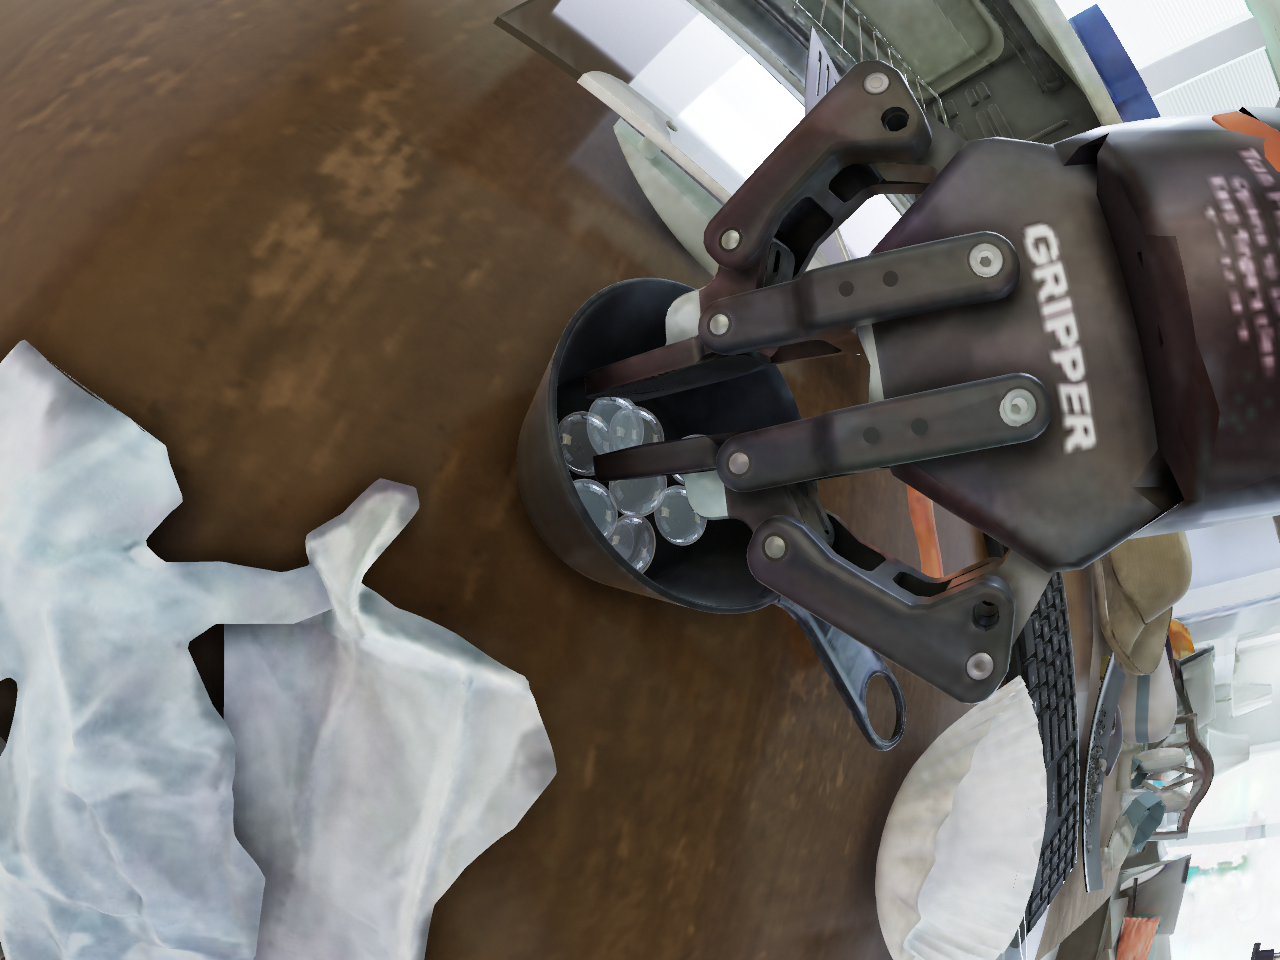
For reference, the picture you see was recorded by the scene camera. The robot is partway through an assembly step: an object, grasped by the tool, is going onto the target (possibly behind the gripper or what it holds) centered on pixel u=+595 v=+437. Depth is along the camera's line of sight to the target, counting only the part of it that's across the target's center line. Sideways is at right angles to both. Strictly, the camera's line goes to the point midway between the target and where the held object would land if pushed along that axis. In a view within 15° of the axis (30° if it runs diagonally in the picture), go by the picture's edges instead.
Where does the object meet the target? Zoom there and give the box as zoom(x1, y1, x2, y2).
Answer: zoom(560, 380, 670, 490)
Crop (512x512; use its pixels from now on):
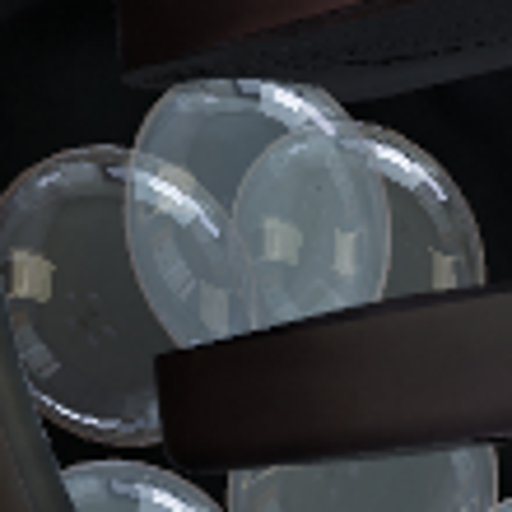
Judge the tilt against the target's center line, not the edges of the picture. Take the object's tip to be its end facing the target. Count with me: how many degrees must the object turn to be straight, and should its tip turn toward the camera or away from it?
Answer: 7.6 degrees, away from the camera.
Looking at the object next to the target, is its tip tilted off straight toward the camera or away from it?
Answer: Its tip is tilted off toward the camera.
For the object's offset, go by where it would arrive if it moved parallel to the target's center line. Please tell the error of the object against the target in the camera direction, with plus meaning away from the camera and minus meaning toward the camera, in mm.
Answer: +0.6 mm
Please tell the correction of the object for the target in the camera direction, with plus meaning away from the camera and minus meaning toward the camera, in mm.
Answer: -0.6 mm
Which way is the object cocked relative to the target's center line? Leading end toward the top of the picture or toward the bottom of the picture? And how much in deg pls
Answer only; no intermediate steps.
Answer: up, 12.2°
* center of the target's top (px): (166, 266)
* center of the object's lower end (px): (217, 232)
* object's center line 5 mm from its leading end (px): (279, 218)
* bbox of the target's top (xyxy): [83, 178, 244, 356]
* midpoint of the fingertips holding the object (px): (246, 226)
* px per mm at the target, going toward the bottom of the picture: 16.5
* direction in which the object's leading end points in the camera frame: [-0.75, 0.11, 0.65]
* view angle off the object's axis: 46.8°
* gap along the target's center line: 5.3 mm
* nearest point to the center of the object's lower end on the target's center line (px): (212, 239)
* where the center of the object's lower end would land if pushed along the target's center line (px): (171, 259)
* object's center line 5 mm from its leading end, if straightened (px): (263, 205)
